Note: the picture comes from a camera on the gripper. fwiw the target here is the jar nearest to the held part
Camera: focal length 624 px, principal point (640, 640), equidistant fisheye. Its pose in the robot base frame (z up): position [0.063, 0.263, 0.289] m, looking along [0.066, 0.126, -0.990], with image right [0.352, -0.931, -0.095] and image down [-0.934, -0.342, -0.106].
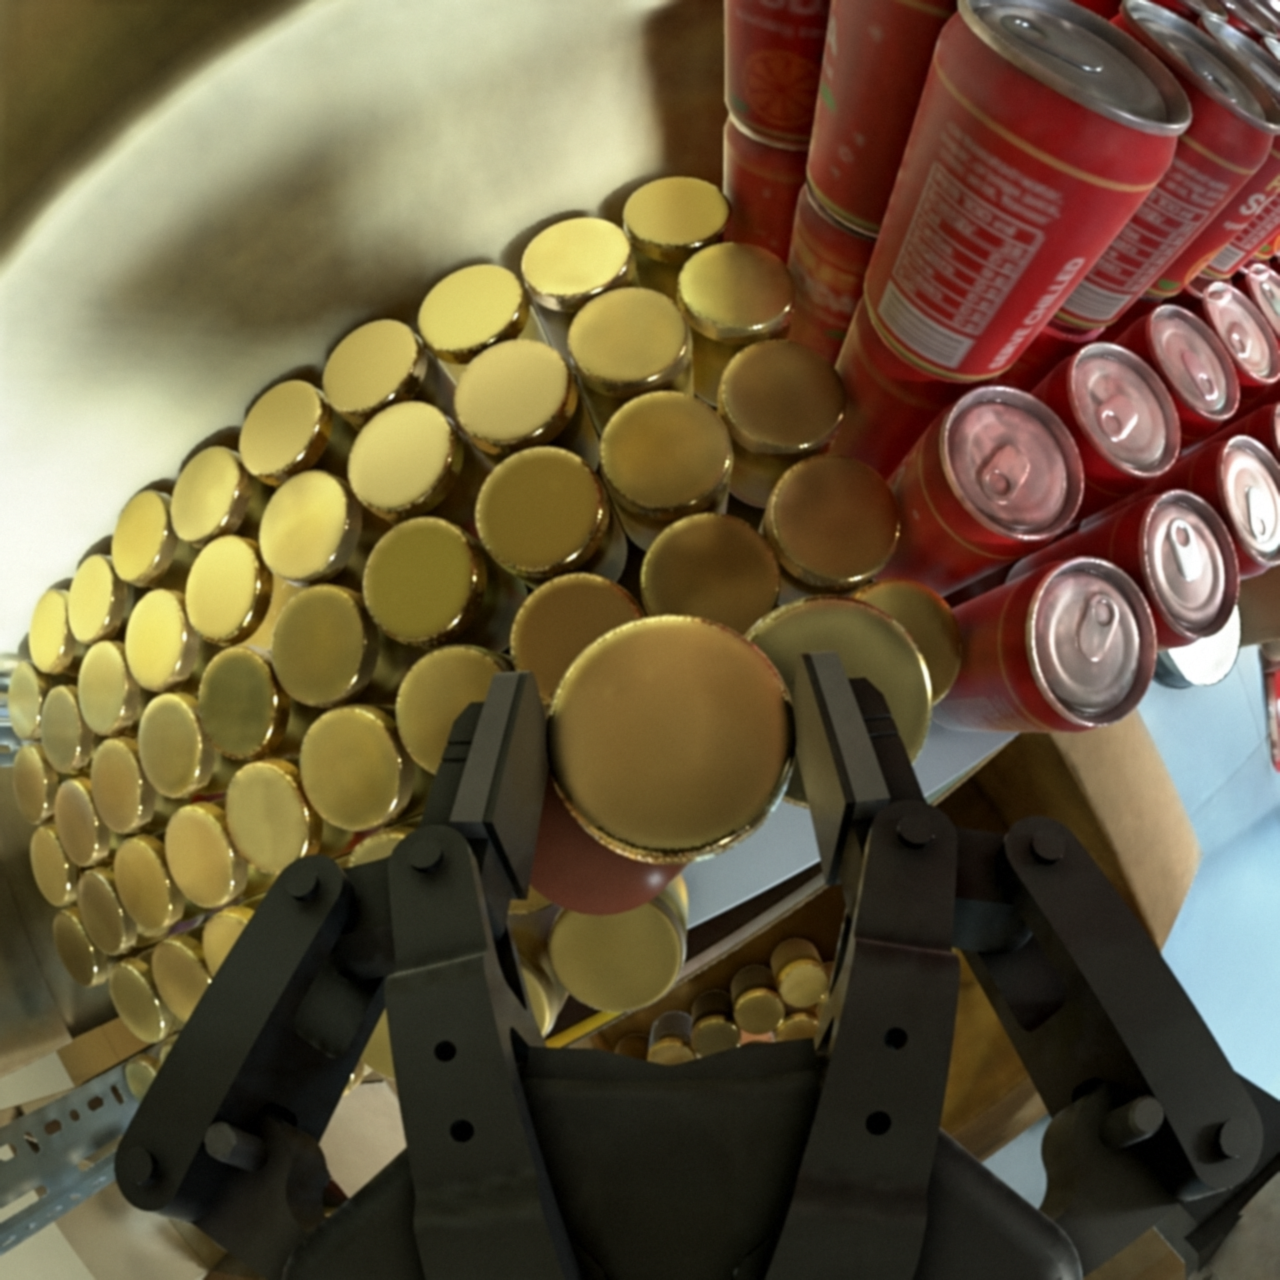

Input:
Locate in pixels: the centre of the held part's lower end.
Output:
(671, 741)
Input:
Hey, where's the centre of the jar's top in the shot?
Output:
(594, 828)
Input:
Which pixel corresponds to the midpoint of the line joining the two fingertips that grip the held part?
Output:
(668, 713)
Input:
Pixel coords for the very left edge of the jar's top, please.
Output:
(504, 823)
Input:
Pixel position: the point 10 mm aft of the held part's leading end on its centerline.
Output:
(669, 729)
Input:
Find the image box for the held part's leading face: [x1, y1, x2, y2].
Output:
[551, 630, 792, 864]
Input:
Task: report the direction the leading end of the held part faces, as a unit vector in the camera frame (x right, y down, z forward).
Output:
[0.09, 0.39, 0.92]
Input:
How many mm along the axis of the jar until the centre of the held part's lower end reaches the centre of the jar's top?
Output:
Unclear from nearly end-on: about 0 to 14 mm. A side view would help.
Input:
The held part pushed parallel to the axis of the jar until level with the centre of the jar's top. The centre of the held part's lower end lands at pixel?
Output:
(673, 738)
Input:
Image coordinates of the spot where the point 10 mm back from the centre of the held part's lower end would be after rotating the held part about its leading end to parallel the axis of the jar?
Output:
(669, 744)
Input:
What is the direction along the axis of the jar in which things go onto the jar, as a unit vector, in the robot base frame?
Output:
[0.00, 0.00, -1.00]
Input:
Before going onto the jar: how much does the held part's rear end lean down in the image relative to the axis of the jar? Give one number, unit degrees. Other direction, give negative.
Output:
-17
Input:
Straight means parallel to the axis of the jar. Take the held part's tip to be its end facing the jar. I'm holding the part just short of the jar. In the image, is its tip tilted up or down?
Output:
Down
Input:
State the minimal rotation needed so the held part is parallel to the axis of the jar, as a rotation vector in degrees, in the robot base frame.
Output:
[6, -16, 0]
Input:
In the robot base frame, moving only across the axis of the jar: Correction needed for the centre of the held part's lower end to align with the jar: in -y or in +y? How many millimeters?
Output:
+y, 10 mm
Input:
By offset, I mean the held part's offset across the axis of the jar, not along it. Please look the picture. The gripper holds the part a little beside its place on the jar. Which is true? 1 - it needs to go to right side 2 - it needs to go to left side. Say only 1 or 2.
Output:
2
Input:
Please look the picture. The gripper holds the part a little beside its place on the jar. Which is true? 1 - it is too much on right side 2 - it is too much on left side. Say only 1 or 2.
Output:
1
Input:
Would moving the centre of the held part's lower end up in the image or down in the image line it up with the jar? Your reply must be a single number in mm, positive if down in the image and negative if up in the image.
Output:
21
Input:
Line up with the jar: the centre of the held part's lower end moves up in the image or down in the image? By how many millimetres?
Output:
Down, 21 mm
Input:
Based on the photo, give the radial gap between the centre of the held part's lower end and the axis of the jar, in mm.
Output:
28 mm
